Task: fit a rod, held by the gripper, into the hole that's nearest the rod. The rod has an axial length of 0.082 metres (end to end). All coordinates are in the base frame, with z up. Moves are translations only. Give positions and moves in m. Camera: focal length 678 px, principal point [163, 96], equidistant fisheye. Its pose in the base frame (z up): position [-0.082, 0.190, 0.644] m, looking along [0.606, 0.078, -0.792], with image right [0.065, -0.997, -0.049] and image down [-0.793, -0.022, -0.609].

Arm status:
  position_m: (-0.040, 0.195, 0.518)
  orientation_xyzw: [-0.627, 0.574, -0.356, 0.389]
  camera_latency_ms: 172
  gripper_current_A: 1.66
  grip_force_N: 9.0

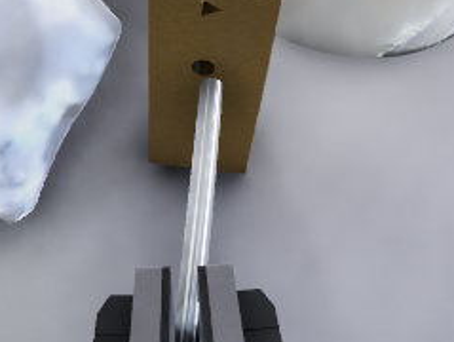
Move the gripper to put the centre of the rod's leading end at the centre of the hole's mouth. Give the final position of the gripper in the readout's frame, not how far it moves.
(-0.036, 0.197, 0.520)
